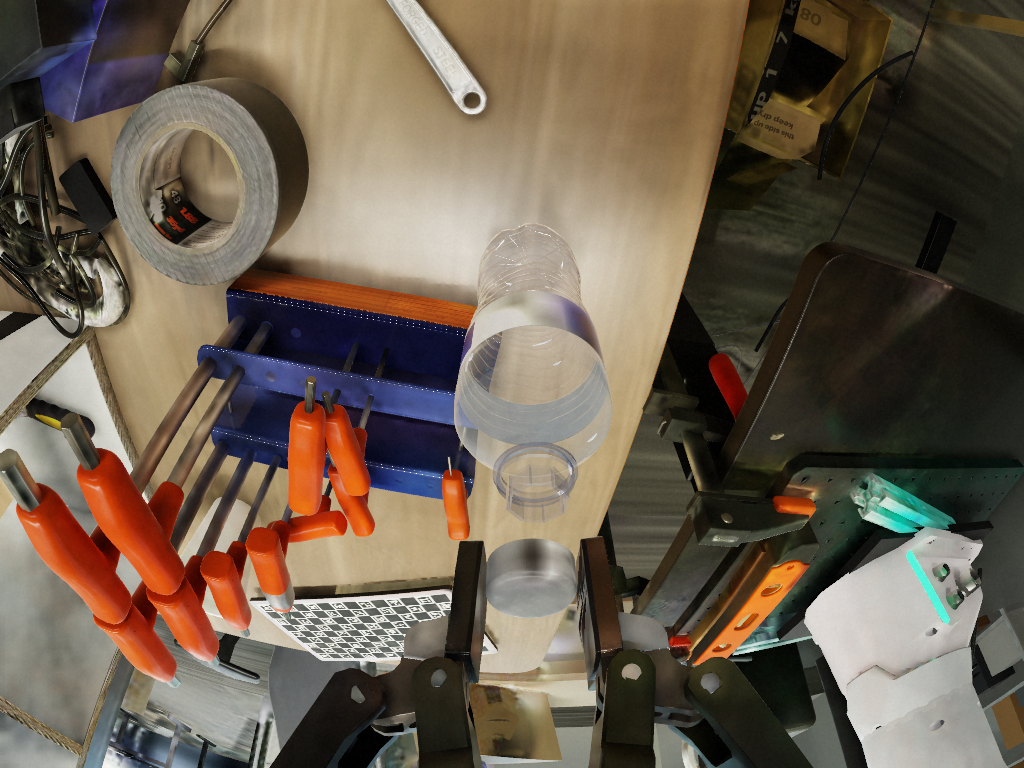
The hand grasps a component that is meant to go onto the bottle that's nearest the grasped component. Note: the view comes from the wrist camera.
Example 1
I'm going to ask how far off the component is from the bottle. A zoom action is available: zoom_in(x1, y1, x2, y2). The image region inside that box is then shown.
zoom_in(440, 450, 640, 650)
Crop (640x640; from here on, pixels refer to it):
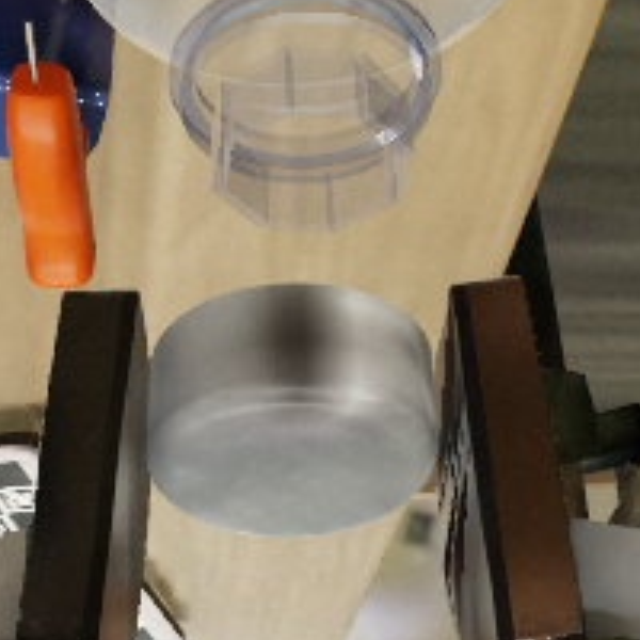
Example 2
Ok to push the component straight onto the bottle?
Not yet. Move the component 0.29 cm right and 0.22 cm to the far side. Then guide it straight on.
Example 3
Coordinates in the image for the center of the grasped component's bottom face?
[291, 368]
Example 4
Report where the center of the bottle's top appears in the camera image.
[312, 171]
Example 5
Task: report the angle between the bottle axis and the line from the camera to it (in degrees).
50°
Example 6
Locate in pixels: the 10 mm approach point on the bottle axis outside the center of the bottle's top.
[316, 247]
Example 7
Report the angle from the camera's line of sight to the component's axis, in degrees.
56°
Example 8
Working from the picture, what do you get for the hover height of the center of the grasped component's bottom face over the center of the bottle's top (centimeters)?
2.59 cm
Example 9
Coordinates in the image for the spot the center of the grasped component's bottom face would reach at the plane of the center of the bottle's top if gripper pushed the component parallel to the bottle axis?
[283, 160]
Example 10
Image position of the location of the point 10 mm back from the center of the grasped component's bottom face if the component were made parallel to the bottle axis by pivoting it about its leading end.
[294, 460]
